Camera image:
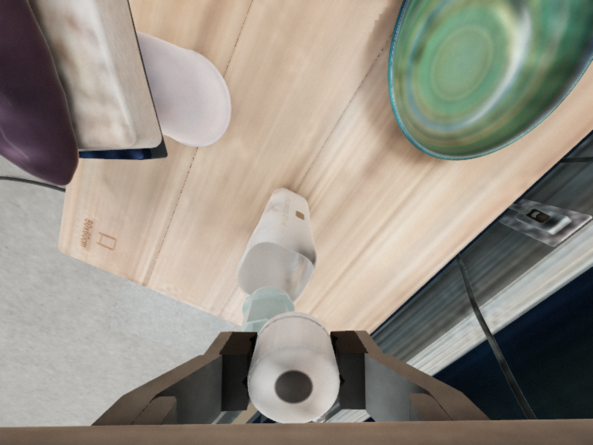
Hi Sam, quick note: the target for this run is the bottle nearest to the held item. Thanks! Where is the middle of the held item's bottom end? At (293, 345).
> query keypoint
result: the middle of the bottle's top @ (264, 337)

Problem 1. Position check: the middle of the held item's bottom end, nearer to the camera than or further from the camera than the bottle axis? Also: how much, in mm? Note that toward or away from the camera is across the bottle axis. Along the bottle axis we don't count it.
Nearer, 14 mm
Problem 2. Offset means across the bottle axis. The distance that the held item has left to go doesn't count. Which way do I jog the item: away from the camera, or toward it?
away
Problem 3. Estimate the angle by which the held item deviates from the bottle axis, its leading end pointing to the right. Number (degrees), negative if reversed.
1
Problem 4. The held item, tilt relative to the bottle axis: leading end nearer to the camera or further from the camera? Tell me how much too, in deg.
Further, 14°
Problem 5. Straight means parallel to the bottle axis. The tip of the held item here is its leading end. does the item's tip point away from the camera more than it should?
yes
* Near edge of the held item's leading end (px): (297, 311)
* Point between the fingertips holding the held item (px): (293, 346)
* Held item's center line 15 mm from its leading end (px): (293, 380)
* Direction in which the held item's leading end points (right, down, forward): [-0.01, -0.15, 0.99]
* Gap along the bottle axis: 13 mm
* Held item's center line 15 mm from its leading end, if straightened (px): (293, 387)
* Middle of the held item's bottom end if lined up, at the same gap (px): (260, 363)
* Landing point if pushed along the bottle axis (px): (294, 319)
